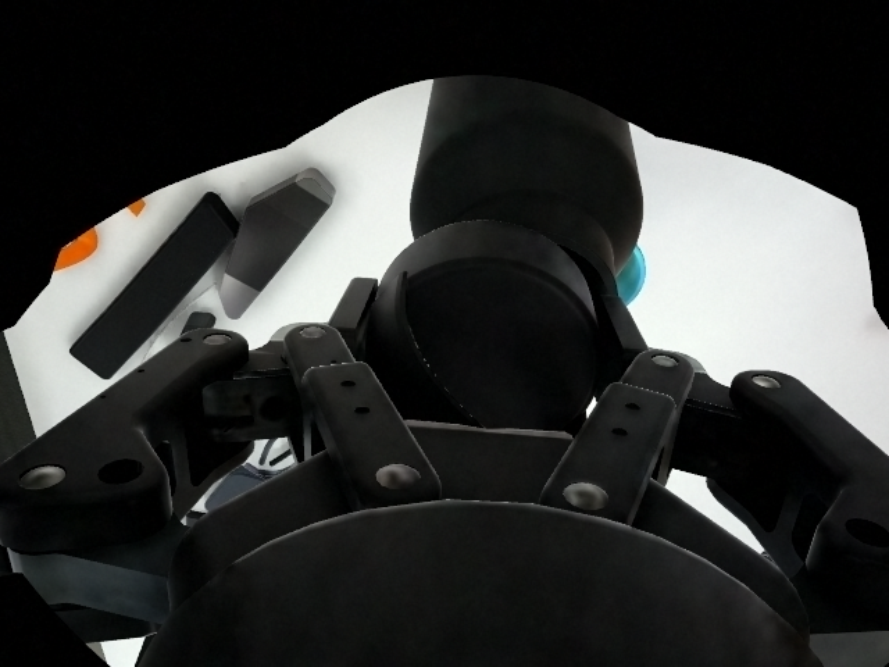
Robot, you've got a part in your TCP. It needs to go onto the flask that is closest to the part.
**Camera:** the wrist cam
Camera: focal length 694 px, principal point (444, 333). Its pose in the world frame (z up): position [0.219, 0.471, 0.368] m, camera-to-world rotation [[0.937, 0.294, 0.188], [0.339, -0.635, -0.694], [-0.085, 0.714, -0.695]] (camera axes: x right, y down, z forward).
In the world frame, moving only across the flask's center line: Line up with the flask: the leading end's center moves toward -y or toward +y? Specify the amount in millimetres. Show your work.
Move to the right ≈ 11.4 mm, along [0.93, 0.37, 0.00]
Move away from the viewer ≈ 0.9 mm, along [0.37, -0.93, 0.00]
y: 11.4 × 0.37 + 0.9 × -0.93 = 3.4 mm
Final answer: 3.4 mm +y

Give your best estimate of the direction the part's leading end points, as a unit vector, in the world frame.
[0.05, -0.23, -0.97]

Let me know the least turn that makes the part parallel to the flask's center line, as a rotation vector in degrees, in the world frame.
[13, 3, 0]

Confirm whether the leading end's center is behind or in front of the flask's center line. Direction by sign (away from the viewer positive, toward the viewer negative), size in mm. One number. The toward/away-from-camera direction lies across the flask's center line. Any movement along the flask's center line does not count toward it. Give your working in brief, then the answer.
Leading end at (482, 320), flask at (524, 304)
Gap along the axis ≈ 7.9 mm
Pushed straight on, it lands at (483, 301)
Its miss has a component of 2.4 px toward the viewer
Scale that way ≈ 2.58 px/mm
Offset = 2.4 / 2.58 = 0.9 mm
Final answer: -0.9

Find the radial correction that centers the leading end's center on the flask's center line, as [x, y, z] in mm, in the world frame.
[11.0, 3.4, 0.0]

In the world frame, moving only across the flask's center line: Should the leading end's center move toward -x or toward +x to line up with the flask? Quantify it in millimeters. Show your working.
Move to the right ≈ 11.4 mm, along [0.93, 0.37, 0.00]
Move away from the viewer ≈ 0.9 mm, along [0.37, -0.93, 0.00]
x: 11.4 × 0.93 + 0.9 × 0.37 = 10.9 mm
Final answer: 10.9 mm +x

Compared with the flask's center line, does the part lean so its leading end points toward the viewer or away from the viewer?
away

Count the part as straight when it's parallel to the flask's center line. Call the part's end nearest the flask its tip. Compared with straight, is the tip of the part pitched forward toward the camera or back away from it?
The tip is pitched back away from the camera.

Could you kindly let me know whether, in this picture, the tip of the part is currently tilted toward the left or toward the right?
The tip is tilted toward the left.
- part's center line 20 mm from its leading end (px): (481, 361)
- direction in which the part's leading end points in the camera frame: [0.06, -0.53, 0.84]
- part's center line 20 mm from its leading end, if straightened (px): (478, 375)
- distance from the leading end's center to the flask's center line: 11.5 mm
